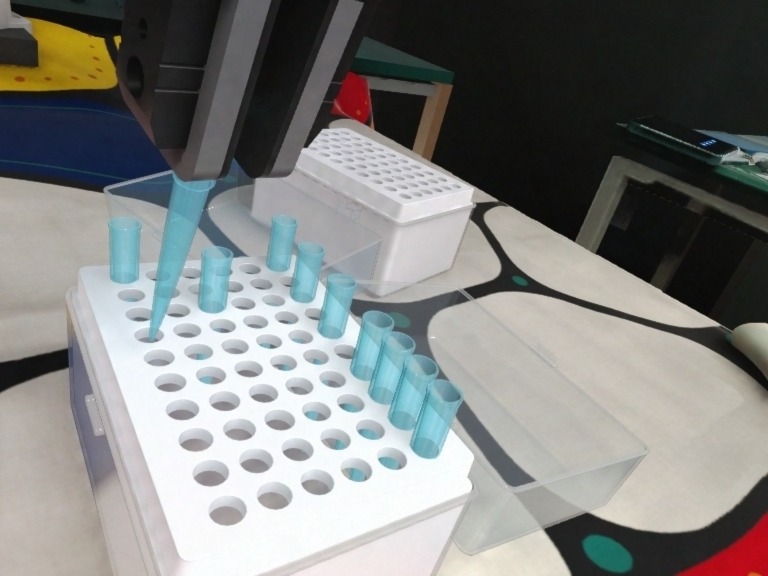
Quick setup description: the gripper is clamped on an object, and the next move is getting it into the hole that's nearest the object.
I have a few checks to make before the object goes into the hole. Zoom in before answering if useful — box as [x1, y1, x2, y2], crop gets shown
[60, 180, 270, 390]
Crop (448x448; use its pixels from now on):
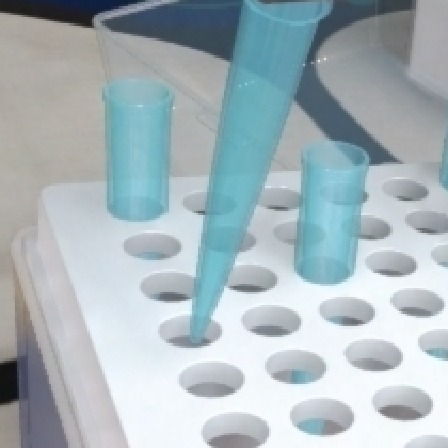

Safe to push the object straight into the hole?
Not yet. Swing the object's rear end 7° left and 14° to the far side, pivoting on its leading end. Move the object 2.2 mm right. Then push it straight in.

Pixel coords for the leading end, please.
(195, 338)

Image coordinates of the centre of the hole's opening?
(211, 377)

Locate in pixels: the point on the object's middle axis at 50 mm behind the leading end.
(280, 13)

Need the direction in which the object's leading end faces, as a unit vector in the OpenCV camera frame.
[-0.41, 0.69, 0.60]

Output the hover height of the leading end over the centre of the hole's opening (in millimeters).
6.8 mm

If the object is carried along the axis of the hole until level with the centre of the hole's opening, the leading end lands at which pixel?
(192, 382)

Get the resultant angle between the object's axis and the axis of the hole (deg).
16°
